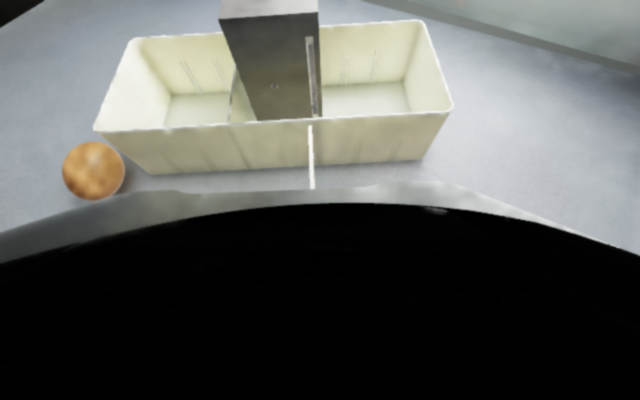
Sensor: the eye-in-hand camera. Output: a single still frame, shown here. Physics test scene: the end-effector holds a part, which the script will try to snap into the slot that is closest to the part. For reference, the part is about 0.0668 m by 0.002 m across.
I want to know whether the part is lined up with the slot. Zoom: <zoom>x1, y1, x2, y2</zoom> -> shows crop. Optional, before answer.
<zoom>180, 0, 420, 240</zoom>
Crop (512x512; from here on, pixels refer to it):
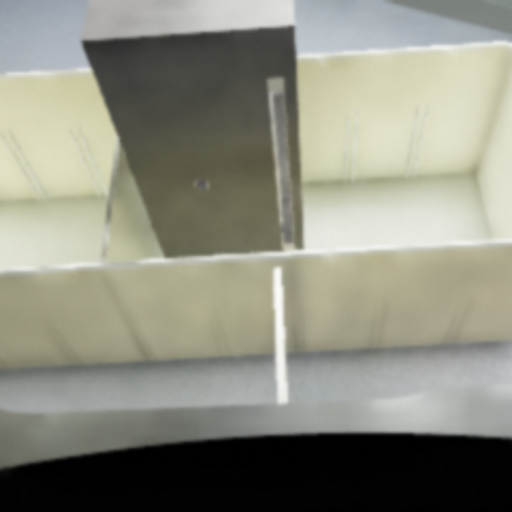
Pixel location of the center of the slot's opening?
[283, 179]
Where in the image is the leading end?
[281, 327]
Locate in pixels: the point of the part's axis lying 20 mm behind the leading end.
[283, 382]
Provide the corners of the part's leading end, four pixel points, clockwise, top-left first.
[273, 268], [280, 267], [286, 369], [281, 369]
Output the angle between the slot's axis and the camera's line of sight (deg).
40°
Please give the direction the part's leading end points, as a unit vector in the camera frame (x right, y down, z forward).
[-0.04, -0.95, 0.32]
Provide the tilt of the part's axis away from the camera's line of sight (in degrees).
61°
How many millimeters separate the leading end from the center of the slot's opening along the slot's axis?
69 mm
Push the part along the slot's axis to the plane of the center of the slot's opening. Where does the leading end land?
[274, 180]
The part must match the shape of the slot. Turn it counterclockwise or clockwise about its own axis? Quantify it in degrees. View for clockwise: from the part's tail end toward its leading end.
counterclockwise, 2°
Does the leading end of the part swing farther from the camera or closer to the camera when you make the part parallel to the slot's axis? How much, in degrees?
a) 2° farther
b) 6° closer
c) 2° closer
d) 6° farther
d
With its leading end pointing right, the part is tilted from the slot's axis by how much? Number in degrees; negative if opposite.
0
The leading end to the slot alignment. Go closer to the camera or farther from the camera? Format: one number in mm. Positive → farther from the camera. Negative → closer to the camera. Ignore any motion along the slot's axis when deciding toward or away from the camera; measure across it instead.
0
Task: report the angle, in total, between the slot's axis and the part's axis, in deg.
6°
